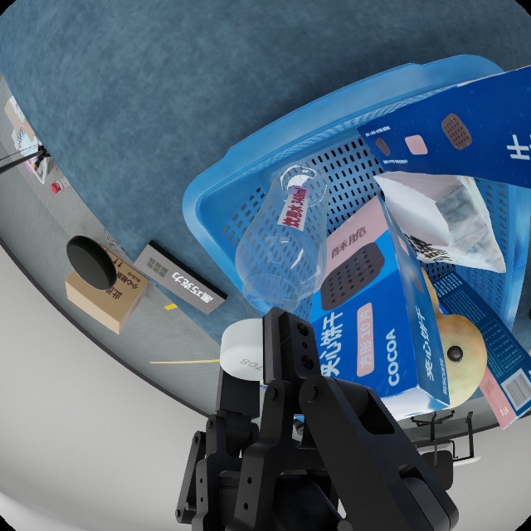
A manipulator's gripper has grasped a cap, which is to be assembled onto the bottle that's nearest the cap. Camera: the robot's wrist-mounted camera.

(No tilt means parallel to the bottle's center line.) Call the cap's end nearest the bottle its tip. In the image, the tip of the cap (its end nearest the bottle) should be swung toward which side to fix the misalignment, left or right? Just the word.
right
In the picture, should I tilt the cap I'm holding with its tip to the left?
No
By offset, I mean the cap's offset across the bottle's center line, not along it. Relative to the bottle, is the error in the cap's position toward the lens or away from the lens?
Away from the lens
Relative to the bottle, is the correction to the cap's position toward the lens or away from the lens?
Toward the lens
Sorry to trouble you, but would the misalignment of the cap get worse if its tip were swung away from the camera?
Yes
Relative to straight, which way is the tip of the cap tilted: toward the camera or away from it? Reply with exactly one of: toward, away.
away
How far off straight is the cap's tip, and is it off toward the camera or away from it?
6°, away from the camera
